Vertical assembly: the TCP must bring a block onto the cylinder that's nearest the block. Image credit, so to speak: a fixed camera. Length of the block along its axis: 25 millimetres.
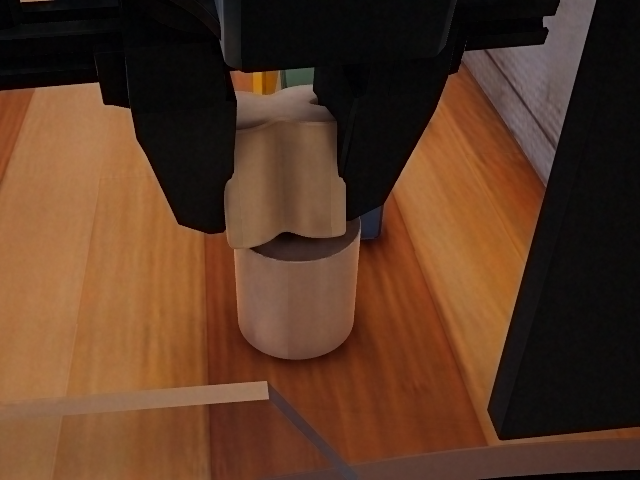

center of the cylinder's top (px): [297, 220]
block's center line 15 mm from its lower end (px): [276, 152]
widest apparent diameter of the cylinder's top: 128 px
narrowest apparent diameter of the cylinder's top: 77 px
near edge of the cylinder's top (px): [297, 261]
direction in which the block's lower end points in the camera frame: [0.02, 0.88, 0.48]
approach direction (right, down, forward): [-0.03, 0.78, 0.62]
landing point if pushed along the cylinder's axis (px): [279, 231]
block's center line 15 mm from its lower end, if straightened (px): [279, 158]

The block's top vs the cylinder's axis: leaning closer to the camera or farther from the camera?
farther

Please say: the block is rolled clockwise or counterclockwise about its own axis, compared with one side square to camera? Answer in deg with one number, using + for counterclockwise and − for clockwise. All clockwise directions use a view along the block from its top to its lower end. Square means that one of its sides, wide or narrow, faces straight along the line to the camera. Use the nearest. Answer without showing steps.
9

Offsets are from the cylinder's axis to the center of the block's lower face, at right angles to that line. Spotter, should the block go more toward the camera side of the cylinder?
No

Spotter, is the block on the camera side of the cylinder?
Yes

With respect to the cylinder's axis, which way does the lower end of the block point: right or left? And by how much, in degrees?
2 deg right

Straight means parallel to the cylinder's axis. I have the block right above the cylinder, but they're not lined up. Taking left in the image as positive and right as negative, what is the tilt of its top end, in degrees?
2°
